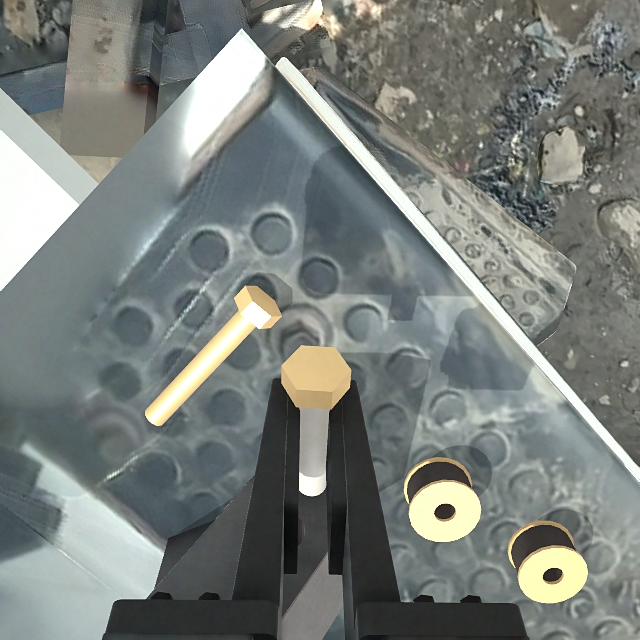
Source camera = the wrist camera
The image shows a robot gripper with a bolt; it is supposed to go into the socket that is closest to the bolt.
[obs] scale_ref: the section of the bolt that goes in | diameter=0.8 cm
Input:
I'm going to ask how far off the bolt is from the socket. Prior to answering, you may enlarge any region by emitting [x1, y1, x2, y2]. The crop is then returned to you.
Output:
[220, 400, 410, 590]
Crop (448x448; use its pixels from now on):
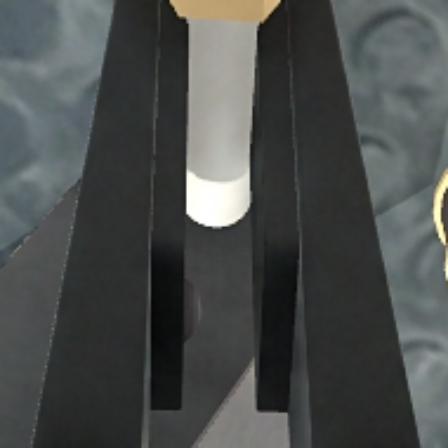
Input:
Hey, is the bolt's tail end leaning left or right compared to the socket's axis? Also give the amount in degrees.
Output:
0 degrees
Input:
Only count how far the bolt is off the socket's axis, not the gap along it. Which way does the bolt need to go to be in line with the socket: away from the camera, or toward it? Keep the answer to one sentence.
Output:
It needs to go toward the camera.
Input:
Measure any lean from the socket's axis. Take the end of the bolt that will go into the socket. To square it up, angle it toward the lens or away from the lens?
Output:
Toward the lens
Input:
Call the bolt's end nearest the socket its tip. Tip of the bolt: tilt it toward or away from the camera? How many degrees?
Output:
Toward, 5°
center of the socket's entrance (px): [147, 309]
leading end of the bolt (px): [215, 198]
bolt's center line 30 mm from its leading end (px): [222, 30]
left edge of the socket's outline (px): [93, 308]
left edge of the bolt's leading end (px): [181, 198]
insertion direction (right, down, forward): [-0.04, 0.78, 0.62]
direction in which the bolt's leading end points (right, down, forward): [-0.03, 0.73, 0.68]
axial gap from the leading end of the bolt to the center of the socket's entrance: 13.6 mm
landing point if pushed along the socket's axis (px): [212, 271]
